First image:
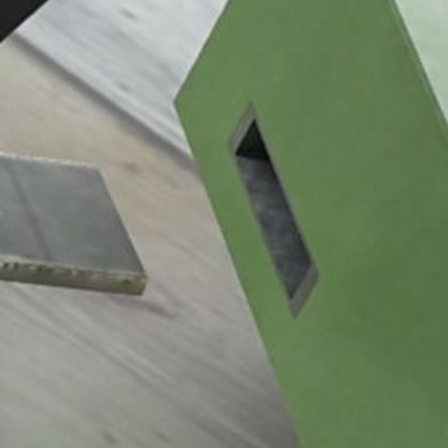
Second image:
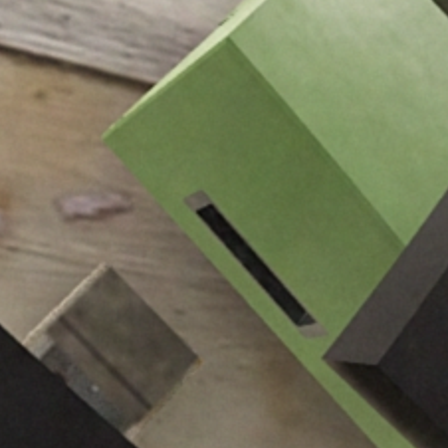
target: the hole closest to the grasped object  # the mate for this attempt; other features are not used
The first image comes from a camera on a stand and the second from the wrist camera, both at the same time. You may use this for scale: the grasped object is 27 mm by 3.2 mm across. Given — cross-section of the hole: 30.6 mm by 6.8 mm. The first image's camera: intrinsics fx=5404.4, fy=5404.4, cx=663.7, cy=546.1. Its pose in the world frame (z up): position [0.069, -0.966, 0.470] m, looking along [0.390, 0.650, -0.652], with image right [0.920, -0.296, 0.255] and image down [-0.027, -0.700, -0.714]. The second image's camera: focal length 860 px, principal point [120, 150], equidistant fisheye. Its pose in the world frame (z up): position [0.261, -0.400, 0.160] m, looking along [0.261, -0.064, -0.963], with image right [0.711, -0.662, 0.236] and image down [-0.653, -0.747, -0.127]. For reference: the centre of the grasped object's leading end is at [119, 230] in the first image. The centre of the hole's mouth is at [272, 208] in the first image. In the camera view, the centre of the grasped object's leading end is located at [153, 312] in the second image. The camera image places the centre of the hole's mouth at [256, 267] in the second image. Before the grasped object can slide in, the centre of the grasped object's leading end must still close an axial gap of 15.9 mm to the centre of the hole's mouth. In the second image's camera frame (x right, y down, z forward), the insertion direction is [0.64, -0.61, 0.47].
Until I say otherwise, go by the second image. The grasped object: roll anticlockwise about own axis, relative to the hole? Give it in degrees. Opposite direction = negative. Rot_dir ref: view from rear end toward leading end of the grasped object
6

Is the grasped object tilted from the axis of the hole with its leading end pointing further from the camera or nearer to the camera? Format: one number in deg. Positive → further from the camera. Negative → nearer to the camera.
-4

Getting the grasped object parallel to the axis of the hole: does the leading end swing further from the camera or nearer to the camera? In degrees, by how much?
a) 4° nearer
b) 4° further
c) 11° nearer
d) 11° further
b

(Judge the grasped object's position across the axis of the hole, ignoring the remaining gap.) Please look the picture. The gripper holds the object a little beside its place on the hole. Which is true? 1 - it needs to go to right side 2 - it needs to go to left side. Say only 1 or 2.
1

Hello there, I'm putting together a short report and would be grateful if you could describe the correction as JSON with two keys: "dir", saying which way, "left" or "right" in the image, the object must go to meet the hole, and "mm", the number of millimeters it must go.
{"dir": "right", "mm": 9.0}

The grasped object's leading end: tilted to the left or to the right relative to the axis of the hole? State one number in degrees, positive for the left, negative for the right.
-1

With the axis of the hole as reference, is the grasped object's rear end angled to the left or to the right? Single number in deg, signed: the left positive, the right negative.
1

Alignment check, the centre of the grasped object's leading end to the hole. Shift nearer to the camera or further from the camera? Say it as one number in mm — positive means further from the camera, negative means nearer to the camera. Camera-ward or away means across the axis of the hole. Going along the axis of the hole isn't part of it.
-10.7
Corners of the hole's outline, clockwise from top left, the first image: [254, 116], [311, 264], [290, 301], [234, 154]
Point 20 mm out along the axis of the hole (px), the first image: [140, 183]
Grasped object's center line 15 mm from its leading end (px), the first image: [17, 217]
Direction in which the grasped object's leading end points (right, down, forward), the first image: [0.87, 0.08, 0.48]
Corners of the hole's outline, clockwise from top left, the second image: [194, 211], [211, 202], [317, 323], [297, 327]
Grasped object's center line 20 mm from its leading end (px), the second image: [81, 386]
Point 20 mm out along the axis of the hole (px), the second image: [191, 343]
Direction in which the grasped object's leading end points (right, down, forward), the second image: [0.67, -0.62, 0.40]
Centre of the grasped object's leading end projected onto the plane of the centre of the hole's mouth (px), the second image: [203, 256]
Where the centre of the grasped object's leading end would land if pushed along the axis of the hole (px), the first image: [223, 249]

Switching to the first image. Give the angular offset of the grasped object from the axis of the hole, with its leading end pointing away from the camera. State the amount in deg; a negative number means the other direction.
-3

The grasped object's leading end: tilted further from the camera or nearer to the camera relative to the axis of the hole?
Nearer
